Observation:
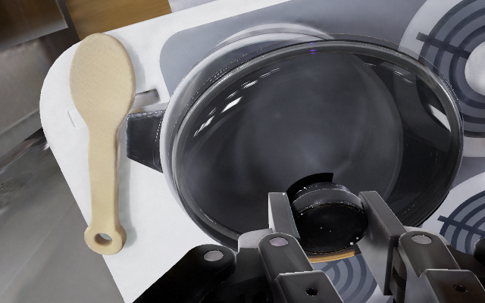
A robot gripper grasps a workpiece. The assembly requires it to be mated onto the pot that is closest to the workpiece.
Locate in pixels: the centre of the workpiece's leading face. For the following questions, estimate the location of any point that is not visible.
[312, 162]
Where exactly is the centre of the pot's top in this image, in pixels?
[279, 157]
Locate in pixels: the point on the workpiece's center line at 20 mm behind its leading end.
[320, 198]
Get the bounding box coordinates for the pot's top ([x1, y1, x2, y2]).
[159, 33, 404, 256]
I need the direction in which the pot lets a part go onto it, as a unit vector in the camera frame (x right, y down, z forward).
[0.06, -0.41, 0.91]
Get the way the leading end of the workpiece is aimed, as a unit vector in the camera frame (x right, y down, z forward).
[-0.03, -0.68, 0.74]
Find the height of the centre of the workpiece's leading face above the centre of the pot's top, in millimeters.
36.4
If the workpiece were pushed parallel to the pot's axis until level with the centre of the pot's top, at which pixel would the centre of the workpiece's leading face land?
[306, 131]
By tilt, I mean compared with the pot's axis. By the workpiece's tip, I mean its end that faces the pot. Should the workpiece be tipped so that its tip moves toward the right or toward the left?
Its tip should move toward the right.
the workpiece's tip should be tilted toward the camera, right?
no
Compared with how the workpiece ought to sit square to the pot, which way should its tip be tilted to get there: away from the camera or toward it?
Away from the camera
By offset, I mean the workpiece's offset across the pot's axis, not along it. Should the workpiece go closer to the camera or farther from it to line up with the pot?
Farther
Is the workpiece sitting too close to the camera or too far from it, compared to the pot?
Too close
